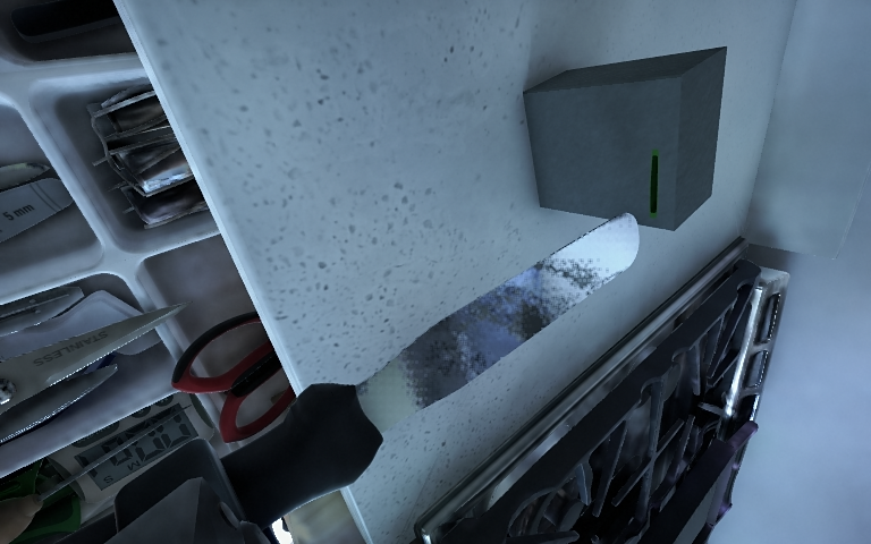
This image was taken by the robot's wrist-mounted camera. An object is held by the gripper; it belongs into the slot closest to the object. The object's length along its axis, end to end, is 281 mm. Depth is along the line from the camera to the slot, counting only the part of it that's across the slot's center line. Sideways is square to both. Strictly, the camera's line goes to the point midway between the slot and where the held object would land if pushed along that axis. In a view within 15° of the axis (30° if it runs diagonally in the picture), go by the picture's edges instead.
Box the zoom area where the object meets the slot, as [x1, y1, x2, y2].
[480, 80, 750, 350]
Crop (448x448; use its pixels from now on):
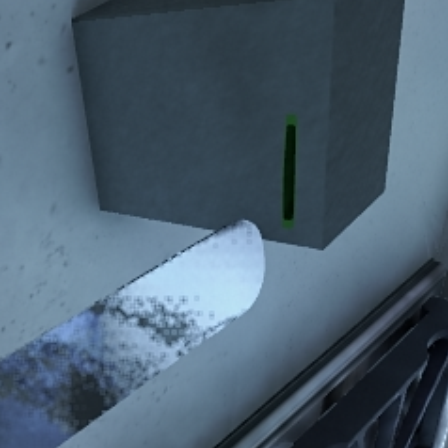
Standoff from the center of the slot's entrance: 21.8 mm
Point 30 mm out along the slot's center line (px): (232, 220)
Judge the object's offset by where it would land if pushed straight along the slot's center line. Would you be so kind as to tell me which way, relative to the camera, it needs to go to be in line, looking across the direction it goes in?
Toward the camera
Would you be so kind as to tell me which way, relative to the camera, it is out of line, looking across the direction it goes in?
Away from the camera
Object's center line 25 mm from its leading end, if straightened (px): (213, 297)
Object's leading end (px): (262, 253)
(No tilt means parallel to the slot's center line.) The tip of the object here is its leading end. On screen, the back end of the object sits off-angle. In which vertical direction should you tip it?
Down
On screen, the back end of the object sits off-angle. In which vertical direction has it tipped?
Up
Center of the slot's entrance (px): (289, 174)
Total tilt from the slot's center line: 6°
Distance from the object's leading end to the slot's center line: 14.6 mm
